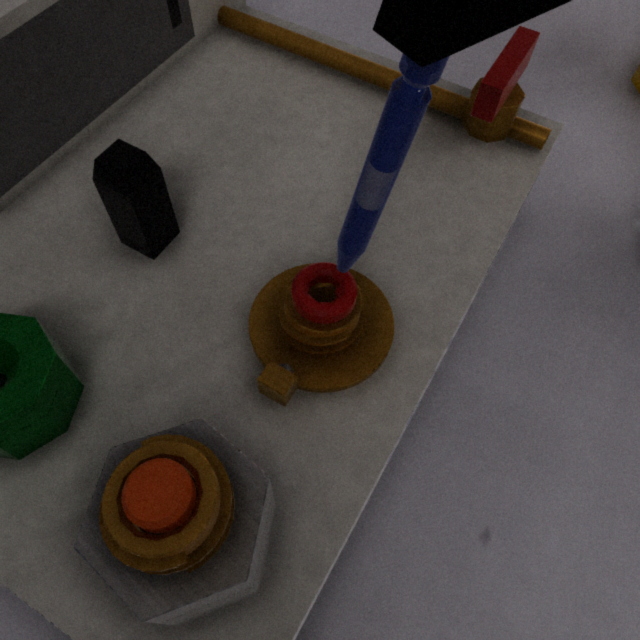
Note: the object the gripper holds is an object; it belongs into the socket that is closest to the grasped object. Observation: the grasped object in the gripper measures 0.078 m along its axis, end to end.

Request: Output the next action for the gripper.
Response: Swing the object's back end 9° left, pivoting on its bottom. Move the object 4 mm left and 6 mm toward the camera. Then push it straight in.
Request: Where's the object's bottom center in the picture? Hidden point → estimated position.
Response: (342, 267)
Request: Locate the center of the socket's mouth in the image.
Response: (324, 286)
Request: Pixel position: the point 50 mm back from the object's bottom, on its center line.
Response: (398, 123)
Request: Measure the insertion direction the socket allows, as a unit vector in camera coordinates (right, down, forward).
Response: [-0.03, 0.51, 0.86]
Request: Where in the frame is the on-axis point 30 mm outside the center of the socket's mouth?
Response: (329, 211)
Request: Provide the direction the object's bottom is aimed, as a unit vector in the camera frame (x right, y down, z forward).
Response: [-0.18, 0.48, 0.86]
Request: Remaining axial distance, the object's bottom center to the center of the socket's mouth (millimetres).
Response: 1 mm
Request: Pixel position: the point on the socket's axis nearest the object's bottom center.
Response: (324, 283)
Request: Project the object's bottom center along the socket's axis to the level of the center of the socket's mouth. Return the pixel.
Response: (342, 270)
